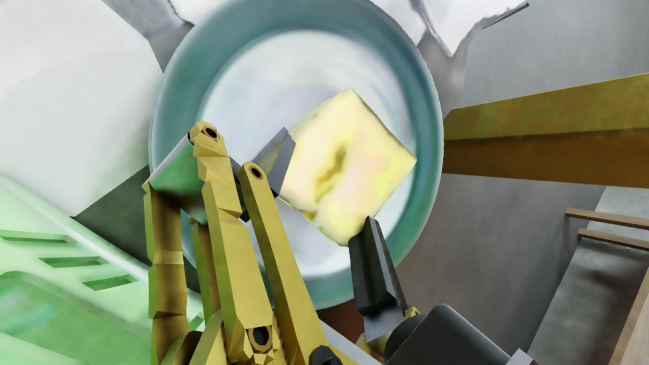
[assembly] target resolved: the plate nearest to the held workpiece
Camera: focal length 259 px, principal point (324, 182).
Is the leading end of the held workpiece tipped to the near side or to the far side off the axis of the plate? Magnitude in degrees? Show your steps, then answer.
If it were straight, the held workpiece would be seen about 27° from end-on
It's seen about 24° from end-on
Its tail end leans 27 - 24 = 3° to the near side, so its leading end points to the far side
Answer: 3 deg to the far side
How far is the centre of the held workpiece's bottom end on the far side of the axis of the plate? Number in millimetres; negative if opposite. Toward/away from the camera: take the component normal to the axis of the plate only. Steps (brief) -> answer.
Leading end at (334, 167), plate at (340, 167)
Gap along the axis ≈ 23.4 mm
Pushed straight in, it lands at (321, 166)
Its miss has a component of 19.6 px to the near side
Scale that way ≈ 1.08 px/mm
Offset = 19.6 / 1.08 = 18.1 mm
Answer: -18.1
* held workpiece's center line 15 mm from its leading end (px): (343, 168)
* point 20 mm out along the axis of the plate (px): (352, 168)
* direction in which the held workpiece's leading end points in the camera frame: [-0.38, -0.10, 0.92]
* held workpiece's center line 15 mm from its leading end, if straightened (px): (344, 168)
